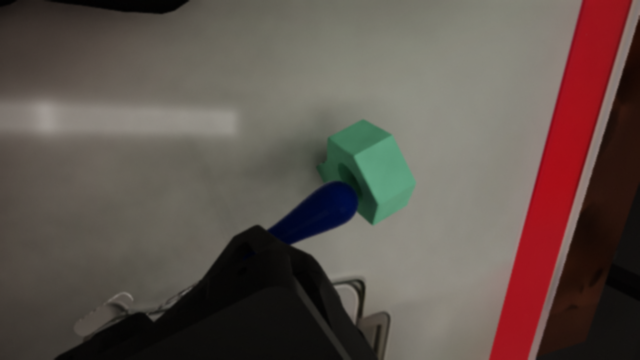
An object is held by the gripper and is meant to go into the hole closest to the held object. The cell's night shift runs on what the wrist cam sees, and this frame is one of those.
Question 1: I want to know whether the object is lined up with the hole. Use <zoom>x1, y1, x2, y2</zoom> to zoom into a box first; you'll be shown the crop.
<zoom>170, 80, 430, 340</zoom>
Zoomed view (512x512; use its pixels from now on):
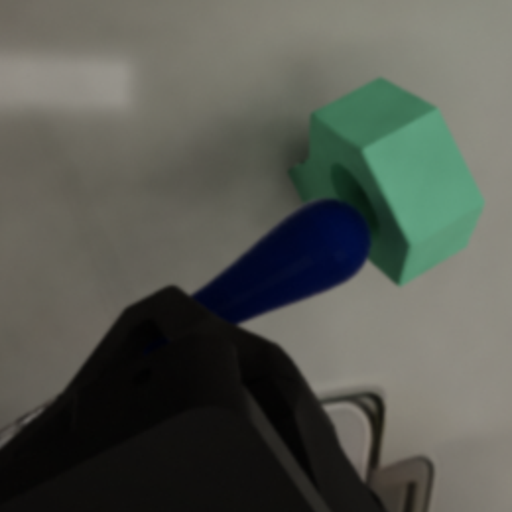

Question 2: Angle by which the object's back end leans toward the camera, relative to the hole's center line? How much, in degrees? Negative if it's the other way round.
-13

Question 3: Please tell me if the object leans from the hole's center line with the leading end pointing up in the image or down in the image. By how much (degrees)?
1° up

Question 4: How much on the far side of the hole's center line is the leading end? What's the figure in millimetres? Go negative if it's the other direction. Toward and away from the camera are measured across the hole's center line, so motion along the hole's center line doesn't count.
-11.0
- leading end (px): (364, 218)
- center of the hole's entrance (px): (354, 202)
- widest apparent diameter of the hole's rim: 88 px
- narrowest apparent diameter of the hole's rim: 27 px
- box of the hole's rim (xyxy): [330, 163, 379, 240]
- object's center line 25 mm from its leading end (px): (276, 271)
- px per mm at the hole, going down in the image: 3.9
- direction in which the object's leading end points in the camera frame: [0.86, -0.51, 0.03]
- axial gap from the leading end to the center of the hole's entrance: 3.3 mm
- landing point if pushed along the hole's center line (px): (376, 212)
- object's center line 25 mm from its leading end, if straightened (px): (276, 269)
